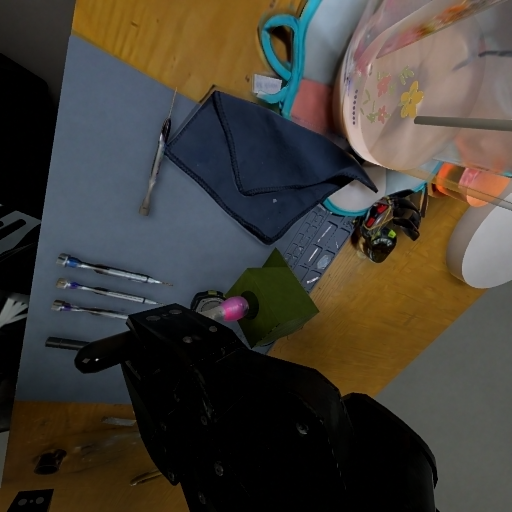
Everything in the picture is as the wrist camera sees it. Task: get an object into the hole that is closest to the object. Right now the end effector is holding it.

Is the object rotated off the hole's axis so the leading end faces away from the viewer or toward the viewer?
away

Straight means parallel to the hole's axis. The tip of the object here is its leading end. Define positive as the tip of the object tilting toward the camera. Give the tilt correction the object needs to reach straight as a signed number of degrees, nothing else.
7

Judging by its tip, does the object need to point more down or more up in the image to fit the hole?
down

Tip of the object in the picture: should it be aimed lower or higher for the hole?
lower

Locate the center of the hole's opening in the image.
(248, 305)

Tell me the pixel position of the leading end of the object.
(244, 304)

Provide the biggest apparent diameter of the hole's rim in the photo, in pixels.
29

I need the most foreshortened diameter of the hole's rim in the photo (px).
20

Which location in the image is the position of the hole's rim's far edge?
(238, 306)

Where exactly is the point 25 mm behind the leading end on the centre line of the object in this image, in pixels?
(221, 312)

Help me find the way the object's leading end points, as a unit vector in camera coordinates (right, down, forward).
[0.58, -0.04, 0.81]

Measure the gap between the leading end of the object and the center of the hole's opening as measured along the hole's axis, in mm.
3.2

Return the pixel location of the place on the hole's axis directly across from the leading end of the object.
(245, 305)

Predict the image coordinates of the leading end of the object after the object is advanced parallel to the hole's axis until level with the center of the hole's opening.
(247, 304)
